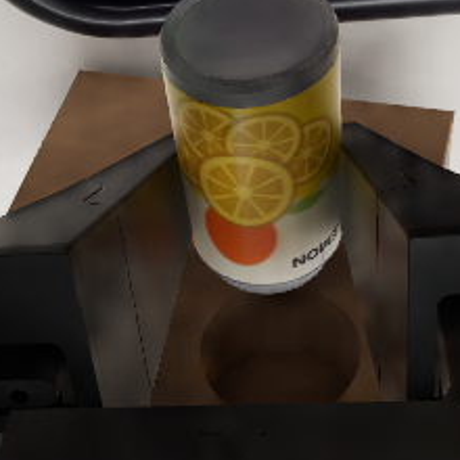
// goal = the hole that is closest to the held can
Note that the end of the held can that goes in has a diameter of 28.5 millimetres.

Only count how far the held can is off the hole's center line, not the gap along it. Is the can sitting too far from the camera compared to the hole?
Yes

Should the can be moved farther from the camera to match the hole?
No

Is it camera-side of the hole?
No.
